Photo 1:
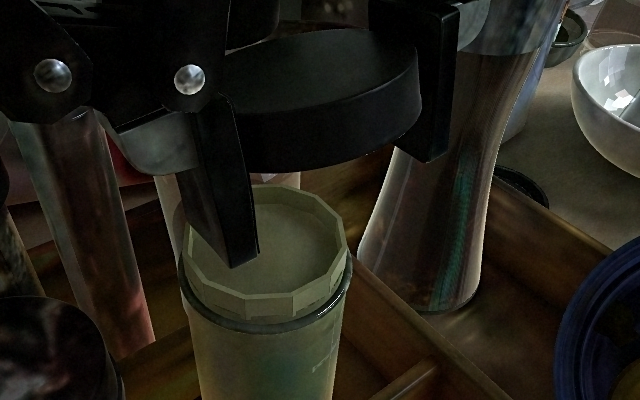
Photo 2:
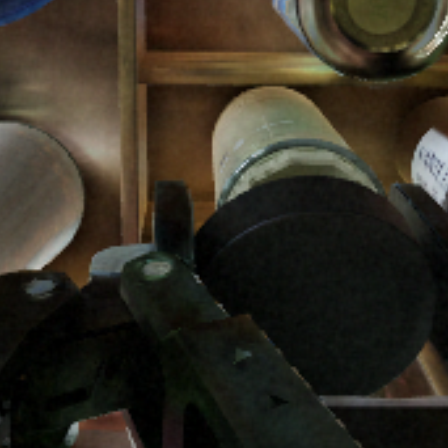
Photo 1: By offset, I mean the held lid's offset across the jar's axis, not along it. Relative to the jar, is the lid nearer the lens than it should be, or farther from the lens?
Nearer
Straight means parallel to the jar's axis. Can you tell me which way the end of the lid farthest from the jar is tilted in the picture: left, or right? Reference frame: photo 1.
Left
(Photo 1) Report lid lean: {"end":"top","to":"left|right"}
{"end":"top","to":"left"}
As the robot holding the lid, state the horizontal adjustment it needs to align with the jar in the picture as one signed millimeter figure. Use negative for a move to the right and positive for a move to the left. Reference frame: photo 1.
+10 mm
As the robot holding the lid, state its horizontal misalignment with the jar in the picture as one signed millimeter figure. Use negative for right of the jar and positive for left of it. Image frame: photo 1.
-10 mm
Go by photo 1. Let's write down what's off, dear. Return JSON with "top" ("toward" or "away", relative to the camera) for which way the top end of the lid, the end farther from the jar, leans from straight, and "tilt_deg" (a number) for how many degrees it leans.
{"top": "away", "tilt_deg": 9}
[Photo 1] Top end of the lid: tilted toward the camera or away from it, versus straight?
Away
